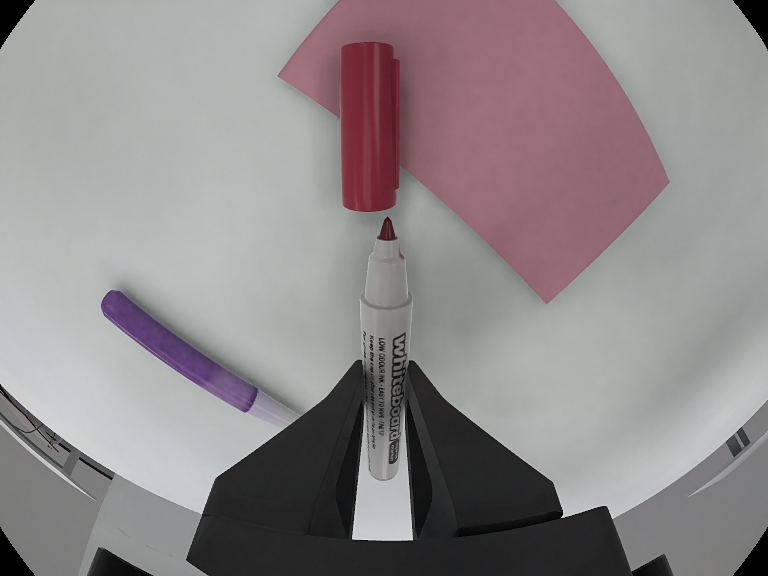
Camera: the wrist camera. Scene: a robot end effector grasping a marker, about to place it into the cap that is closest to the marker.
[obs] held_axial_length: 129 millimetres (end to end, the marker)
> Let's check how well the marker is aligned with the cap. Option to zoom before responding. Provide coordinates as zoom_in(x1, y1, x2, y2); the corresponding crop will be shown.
zoom_in(290, 150, 460, 320)
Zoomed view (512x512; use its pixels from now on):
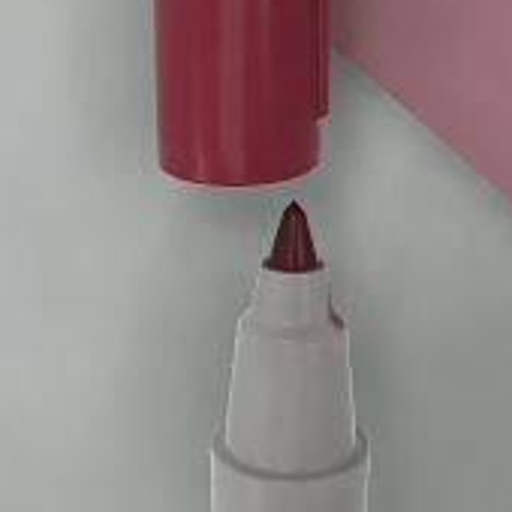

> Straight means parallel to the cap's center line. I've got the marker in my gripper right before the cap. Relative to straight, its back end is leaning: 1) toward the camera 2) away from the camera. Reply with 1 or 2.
1

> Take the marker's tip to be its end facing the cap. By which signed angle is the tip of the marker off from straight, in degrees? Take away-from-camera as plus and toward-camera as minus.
+6.6°

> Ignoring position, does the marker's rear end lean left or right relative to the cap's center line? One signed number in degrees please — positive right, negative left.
-1.0

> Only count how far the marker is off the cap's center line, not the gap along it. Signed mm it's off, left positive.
-5.0 mm

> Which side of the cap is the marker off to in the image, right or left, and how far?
Right, 5.0 mm

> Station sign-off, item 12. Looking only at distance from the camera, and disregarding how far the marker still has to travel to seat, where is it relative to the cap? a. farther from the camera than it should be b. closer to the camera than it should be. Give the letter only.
b

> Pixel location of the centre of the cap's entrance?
(239, 159)

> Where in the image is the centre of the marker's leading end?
(294, 199)

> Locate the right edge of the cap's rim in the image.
(313, 159)

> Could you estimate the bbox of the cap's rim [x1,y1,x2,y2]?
[167, 139, 311, 184]

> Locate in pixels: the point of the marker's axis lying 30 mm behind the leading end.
(289, 482)

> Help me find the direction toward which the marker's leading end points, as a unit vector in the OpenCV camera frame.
[0.01, -0.89, -0.46]

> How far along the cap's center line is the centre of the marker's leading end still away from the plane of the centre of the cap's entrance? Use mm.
2.5 mm

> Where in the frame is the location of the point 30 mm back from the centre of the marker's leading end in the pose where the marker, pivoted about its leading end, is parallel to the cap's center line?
(293, 464)

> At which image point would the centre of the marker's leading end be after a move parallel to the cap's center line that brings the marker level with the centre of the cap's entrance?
(294, 174)

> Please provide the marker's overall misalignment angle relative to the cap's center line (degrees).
6.6°
